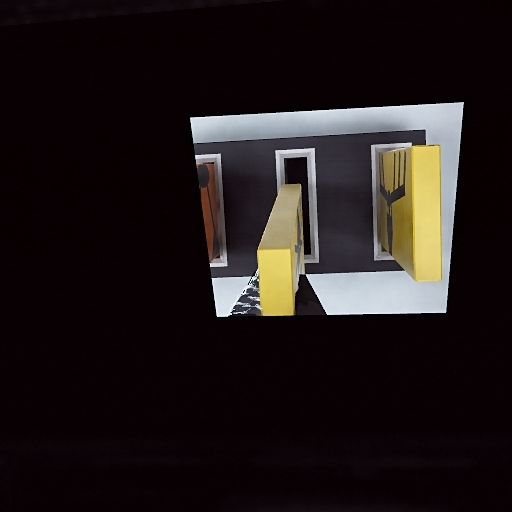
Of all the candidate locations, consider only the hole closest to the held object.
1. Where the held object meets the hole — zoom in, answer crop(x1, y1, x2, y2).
crop(200, 90, 430, 320)
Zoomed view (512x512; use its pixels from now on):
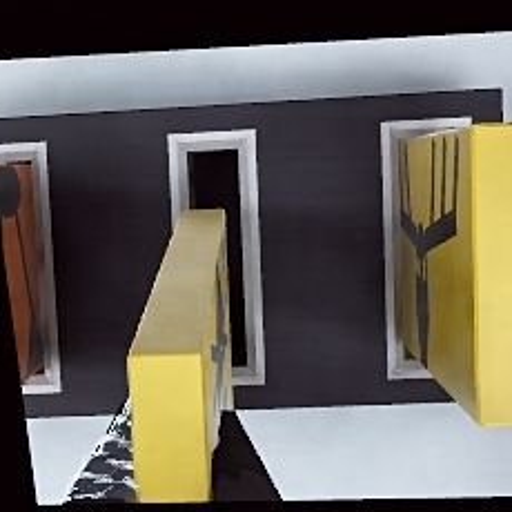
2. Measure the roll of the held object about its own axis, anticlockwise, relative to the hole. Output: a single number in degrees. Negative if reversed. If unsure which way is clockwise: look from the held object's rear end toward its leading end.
-1
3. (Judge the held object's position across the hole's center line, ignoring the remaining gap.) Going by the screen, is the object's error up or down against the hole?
The error is down on the screen.
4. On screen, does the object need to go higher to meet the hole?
Yes
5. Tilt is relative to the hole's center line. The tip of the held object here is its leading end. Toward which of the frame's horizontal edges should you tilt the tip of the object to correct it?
Toward the bottom edge
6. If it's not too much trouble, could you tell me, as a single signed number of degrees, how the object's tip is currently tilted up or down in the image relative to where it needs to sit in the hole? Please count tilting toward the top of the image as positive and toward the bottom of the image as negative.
+7°
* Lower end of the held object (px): (207, 314)
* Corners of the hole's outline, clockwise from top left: (178, 145), (243, 141), (254, 373), (191, 376)
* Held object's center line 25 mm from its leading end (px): (201, 352)
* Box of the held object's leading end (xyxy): [180, 208, 233, 416]
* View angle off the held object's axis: 13°
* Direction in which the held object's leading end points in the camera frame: [0.09, -0.26, 0.96]
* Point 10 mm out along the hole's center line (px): (215, 264)
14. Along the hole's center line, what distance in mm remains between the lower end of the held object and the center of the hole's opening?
Unclear when looking along the axis: about 0 to 16 mm. A look from the side would help.
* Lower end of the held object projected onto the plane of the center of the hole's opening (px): (208, 311)
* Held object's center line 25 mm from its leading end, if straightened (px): (202, 332)
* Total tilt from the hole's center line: 7°
